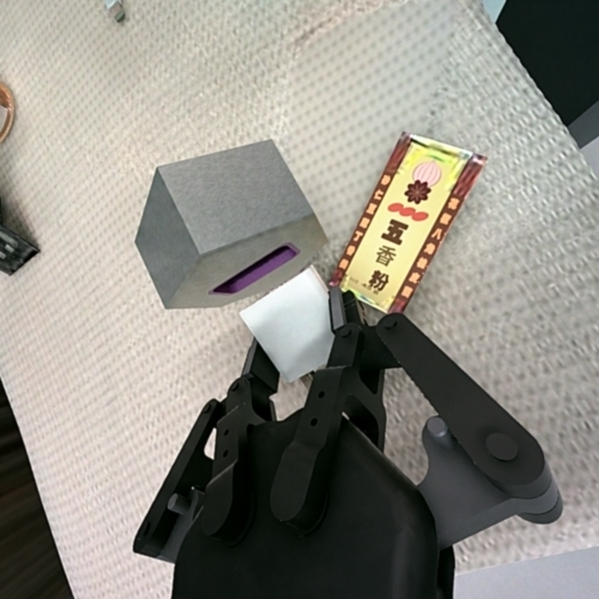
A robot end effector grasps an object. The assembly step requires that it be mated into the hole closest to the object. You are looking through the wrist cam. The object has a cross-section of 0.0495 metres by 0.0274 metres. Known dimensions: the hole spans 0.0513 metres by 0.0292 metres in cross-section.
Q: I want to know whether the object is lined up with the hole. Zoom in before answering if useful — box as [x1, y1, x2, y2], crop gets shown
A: [190, 200, 390, 400]
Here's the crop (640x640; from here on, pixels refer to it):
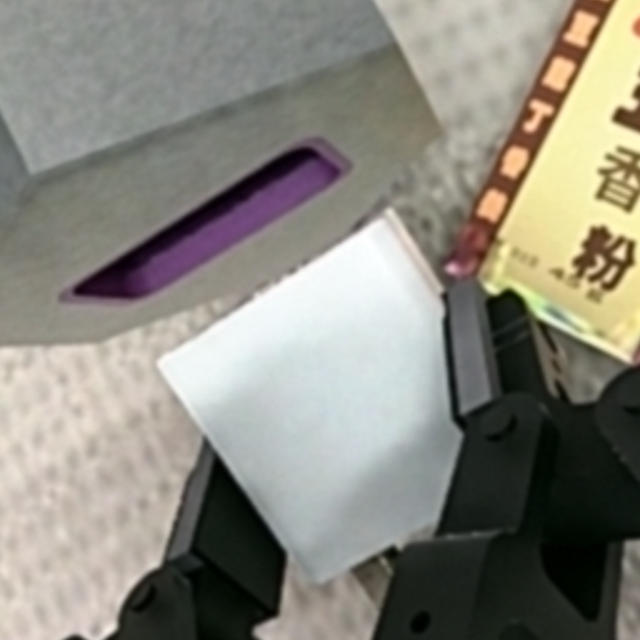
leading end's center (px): (276, 281)
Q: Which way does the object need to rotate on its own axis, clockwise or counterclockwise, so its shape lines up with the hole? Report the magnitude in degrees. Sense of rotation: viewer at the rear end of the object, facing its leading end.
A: 0°
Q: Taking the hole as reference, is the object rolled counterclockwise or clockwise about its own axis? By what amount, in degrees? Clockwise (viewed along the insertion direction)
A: 0°
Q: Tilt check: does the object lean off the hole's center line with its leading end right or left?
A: left
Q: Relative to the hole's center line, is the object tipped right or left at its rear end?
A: right
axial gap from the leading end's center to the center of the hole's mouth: 14.3 mm
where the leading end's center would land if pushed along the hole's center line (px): (242, 216)
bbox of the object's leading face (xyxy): [147, 204, 392, 367]
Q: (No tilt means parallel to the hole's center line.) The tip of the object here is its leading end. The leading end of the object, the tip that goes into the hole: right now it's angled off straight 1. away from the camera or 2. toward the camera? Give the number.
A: 2
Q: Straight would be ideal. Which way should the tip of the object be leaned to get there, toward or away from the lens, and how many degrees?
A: Away from the lens, 14°
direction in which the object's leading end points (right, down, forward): [-0.54, -0.83, -0.12]
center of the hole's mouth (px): (212, 231)
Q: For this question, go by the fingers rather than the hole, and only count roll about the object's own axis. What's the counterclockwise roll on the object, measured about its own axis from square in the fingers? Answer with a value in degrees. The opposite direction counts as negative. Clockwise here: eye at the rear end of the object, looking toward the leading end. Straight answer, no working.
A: -10
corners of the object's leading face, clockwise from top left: (147, 367), (192, 332), (392, 204), (384, 216)
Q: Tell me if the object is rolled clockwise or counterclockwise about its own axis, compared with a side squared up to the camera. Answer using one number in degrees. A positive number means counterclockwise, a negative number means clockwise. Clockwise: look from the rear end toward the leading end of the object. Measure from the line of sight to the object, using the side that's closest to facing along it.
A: +14
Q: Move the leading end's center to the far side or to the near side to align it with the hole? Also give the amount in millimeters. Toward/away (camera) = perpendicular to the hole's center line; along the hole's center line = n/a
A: near side, 0.1 mm
